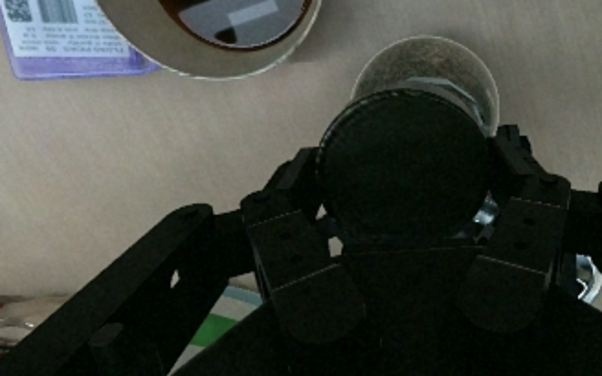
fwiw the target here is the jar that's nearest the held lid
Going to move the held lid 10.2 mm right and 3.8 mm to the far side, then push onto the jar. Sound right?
Yes. It's already straight, so go ahead.
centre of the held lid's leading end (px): (405, 158)
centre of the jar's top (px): (426, 145)
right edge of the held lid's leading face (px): (484, 145)
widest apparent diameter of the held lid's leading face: 160 px
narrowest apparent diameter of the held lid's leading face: 148 px
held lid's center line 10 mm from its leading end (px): (406, 168)
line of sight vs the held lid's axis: 23°
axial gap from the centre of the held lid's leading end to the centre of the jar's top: 20.8 mm
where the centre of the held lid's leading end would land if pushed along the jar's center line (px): (403, 141)
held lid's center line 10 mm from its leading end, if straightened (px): (406, 168)
